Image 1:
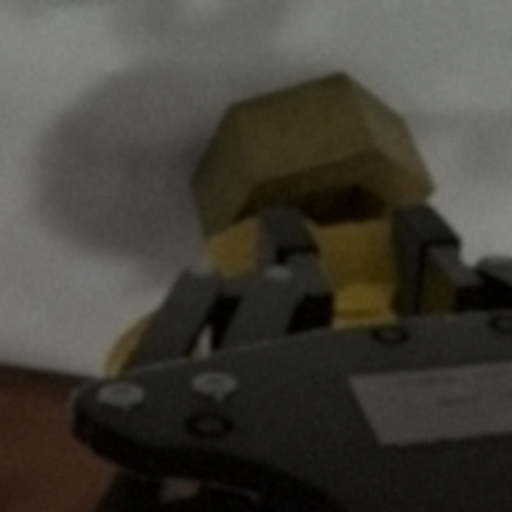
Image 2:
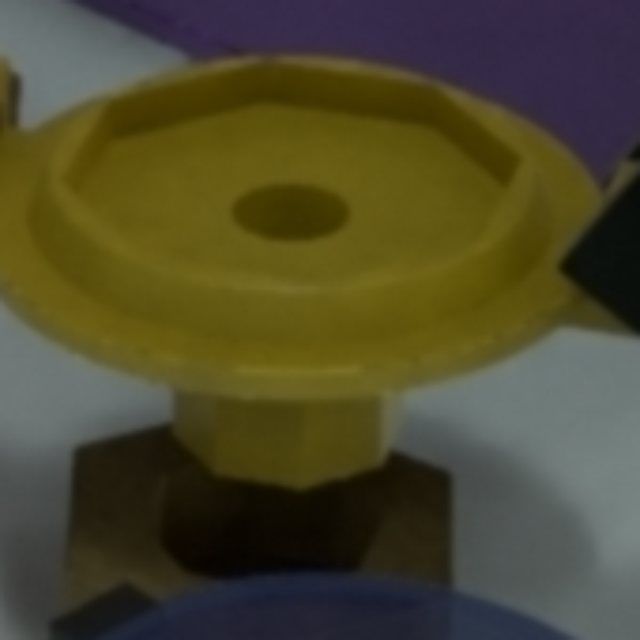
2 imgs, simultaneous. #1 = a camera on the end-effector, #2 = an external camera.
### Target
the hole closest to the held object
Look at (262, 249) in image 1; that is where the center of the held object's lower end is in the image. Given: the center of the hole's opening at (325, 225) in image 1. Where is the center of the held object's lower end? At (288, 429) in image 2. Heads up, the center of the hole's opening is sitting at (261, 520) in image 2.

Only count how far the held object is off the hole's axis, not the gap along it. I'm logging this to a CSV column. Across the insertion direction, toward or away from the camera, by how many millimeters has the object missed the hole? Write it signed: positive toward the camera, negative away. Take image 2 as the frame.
-13.8

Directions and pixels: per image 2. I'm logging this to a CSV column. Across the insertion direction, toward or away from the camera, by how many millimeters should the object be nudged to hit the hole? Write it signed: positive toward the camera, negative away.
13.8

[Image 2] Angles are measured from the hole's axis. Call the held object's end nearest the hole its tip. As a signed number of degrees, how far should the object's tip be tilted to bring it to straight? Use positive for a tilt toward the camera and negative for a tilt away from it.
-3.6°

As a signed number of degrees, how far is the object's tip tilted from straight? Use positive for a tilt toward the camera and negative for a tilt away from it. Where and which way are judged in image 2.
+3.6°

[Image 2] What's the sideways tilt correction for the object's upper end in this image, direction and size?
Right, 3.8°
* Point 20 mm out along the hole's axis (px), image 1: (353, 302)
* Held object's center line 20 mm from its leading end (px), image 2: (290, 272)
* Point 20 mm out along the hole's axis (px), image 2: (275, 369)
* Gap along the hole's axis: 0.0029 m
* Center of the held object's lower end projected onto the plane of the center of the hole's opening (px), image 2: (286, 451)
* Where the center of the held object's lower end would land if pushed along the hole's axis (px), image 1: (259, 238)
